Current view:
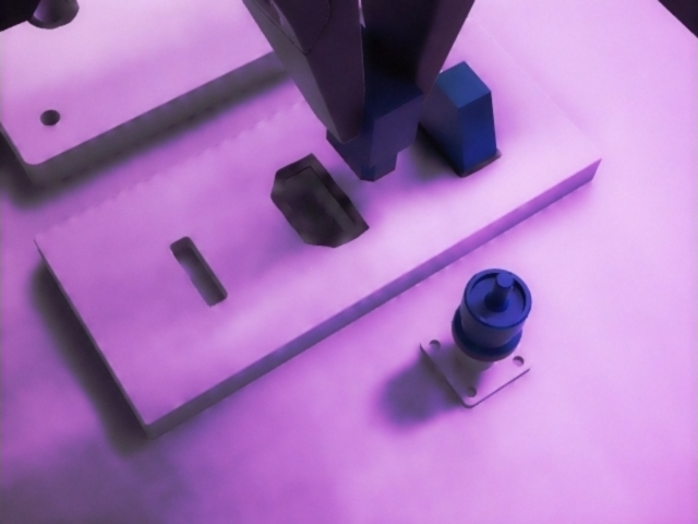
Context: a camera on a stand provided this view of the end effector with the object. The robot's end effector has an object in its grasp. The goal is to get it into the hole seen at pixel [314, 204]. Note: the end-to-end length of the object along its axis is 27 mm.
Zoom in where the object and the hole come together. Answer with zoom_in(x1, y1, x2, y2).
zoom_in(190, 0, 480, 290)
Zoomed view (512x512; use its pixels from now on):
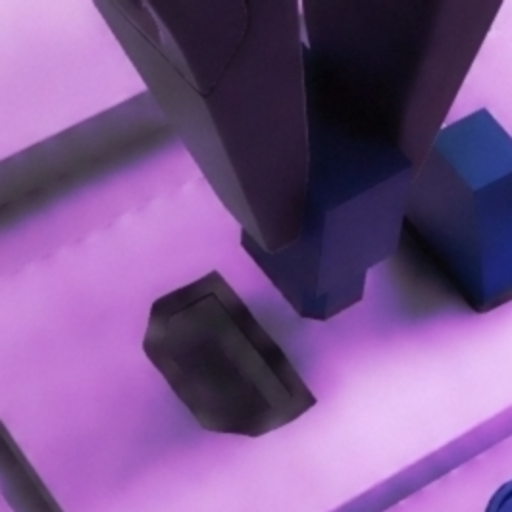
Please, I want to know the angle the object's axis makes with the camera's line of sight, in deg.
35 degrees
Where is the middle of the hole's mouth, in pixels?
(219, 360)
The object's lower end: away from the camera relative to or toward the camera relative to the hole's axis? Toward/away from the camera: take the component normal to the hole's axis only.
away
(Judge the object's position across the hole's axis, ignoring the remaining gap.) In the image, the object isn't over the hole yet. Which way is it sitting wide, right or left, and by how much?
Right, 9 mm
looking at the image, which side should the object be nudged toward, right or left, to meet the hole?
left
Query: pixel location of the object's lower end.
(296, 265)
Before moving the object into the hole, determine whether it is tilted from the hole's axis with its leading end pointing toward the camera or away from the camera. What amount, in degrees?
0 degrees
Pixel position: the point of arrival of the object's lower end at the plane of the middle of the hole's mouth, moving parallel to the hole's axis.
(293, 302)
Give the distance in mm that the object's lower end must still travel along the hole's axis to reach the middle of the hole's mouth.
8 mm
